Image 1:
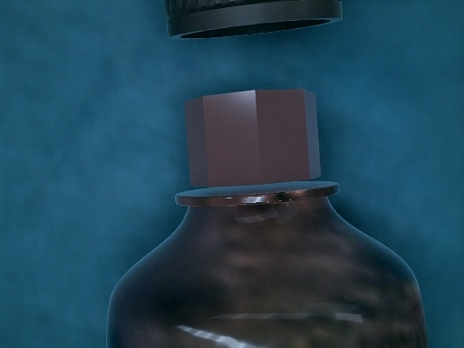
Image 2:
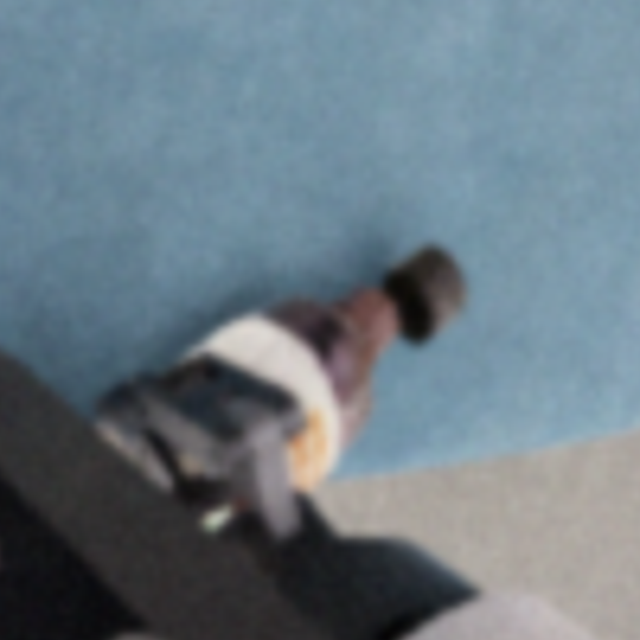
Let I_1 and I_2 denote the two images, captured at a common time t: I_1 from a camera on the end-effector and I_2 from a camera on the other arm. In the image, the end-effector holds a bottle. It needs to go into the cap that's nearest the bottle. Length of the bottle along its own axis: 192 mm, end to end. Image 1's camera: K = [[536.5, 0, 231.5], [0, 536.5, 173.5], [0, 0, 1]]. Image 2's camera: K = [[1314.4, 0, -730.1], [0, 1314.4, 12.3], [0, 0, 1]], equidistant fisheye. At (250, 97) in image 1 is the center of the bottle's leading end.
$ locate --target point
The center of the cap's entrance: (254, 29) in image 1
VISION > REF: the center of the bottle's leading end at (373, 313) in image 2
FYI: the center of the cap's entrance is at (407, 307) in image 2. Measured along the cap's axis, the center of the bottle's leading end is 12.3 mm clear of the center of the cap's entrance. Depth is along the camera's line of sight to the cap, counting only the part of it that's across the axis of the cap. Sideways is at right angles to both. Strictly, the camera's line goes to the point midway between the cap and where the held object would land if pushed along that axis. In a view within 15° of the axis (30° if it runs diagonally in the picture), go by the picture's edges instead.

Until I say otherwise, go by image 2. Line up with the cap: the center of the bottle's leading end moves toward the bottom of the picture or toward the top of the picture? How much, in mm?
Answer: 5.5 mm down
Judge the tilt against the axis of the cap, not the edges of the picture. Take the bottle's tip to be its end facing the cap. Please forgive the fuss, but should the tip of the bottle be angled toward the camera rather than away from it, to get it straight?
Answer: Yes
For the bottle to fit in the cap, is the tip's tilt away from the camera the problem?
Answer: Yes
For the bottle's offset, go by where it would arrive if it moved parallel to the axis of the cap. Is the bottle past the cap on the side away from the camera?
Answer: Yes
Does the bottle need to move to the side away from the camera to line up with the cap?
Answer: No
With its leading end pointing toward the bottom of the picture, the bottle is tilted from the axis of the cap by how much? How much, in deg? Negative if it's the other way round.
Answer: -5
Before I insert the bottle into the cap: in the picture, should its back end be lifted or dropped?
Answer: Lifted
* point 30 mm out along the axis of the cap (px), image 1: (269, 193)
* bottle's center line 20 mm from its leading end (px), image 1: (257, 200)
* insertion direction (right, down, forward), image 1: [-0.10, -0.97, -0.20]
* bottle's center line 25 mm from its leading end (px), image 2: (332, 351)
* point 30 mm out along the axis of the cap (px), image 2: (350, 349)
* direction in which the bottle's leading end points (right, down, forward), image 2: [0.91, -0.41, 0.06]
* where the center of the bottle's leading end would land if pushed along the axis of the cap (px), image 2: (396, 296)
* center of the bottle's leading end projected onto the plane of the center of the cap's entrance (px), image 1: (243, 32)
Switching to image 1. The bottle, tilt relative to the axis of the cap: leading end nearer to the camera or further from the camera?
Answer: further
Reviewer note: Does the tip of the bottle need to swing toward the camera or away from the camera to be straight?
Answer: The tip needs to swing 9° toward the camera.
